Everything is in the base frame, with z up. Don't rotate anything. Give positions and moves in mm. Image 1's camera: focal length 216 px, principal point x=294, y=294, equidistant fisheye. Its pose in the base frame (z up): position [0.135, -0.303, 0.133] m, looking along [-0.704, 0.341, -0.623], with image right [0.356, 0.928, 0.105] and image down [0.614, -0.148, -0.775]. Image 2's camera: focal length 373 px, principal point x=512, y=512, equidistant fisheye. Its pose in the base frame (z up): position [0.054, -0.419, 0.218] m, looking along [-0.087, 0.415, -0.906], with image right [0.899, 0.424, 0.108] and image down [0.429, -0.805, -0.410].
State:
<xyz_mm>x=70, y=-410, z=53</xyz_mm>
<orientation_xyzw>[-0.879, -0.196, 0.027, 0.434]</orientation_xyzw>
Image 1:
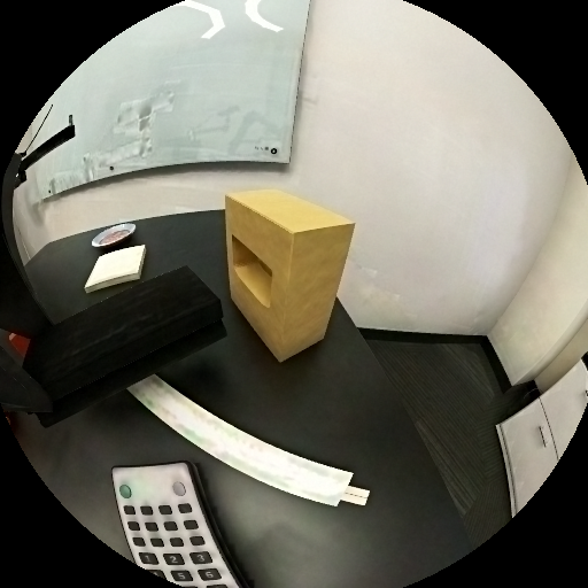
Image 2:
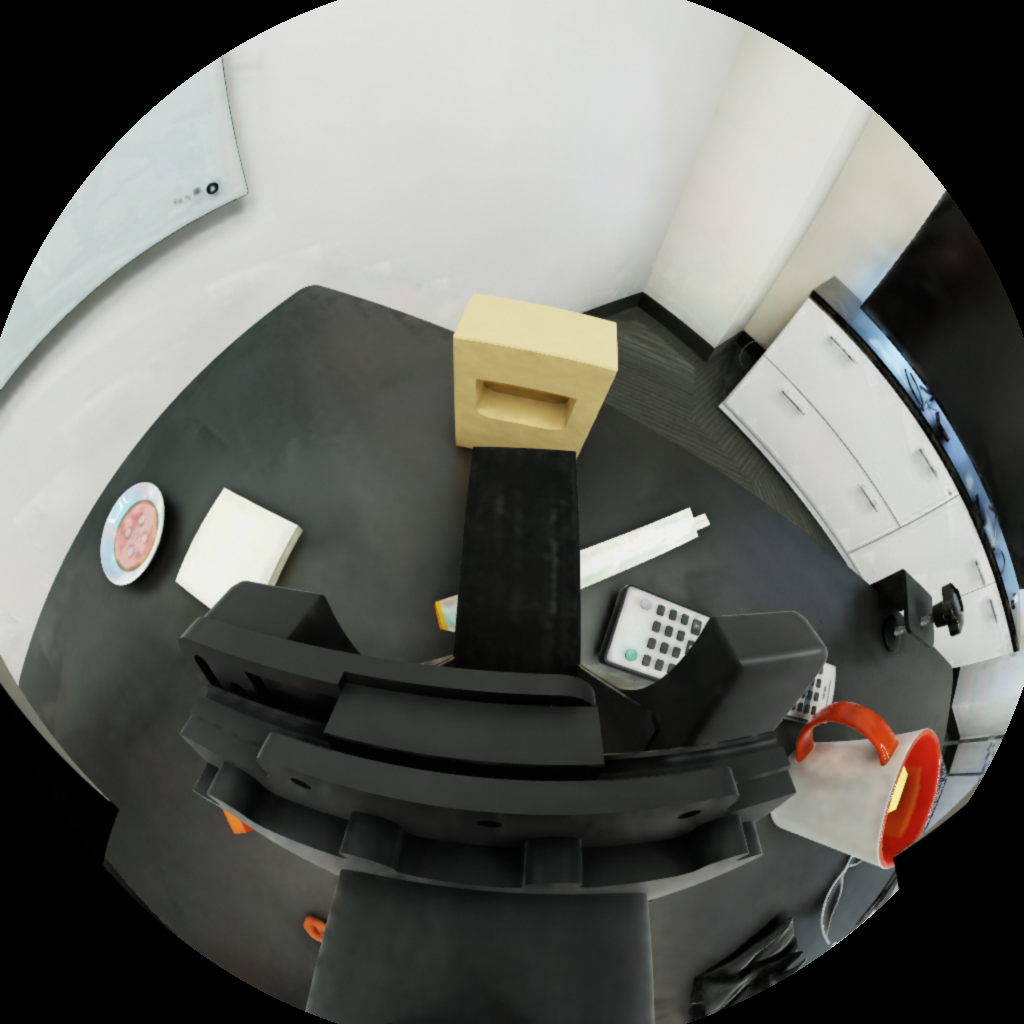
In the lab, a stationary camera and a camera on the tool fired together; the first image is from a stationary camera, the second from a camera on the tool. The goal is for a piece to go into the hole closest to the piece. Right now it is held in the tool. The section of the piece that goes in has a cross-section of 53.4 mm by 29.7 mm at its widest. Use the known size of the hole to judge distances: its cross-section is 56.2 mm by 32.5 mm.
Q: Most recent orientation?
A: [-0.879, -0.196, 0.027, 0.434]
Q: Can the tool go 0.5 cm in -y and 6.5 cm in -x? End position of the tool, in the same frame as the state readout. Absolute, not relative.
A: x=5, y=-415, z=53
